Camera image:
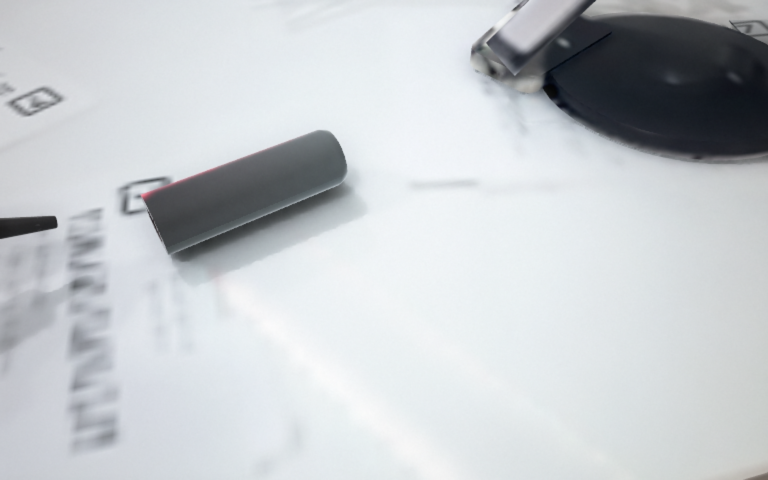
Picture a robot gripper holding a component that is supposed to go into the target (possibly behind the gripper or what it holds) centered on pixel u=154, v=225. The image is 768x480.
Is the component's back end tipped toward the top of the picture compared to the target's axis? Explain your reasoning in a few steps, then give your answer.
Leading end at (56,221)
10 mm back along its center line: (4,228)
If it were straight, that would be at (8,239)
The difference has a component of 11.8 px toward the top of the picture
At about 4.76 px/mm, that's 11.8 / 4.76 = 2.5 mm
Its back end leans asin(2.5 / 10) = 14° that way, so its leading end points toward the bottom of the picture
Final answer: Yes
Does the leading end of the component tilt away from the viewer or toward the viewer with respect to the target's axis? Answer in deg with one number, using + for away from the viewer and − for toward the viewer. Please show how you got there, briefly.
If it were straight, the component would be seen about 95° from end-on
It's seen about 84° from end-on
Its back end leans 95 - 84 = 11° toward the viewer, so its leading end points away from the viewer
Final answer: 11
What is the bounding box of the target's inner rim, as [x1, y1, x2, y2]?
[146, 207, 162, 242]
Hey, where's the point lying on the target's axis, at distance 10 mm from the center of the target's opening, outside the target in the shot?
(110,242)
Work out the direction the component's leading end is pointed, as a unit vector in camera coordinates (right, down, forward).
[0.80, -0.15, 0.58]
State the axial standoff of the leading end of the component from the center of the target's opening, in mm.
18.4 mm
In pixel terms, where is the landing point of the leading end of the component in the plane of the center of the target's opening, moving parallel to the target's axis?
(138,191)
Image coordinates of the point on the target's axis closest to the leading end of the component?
(72,257)
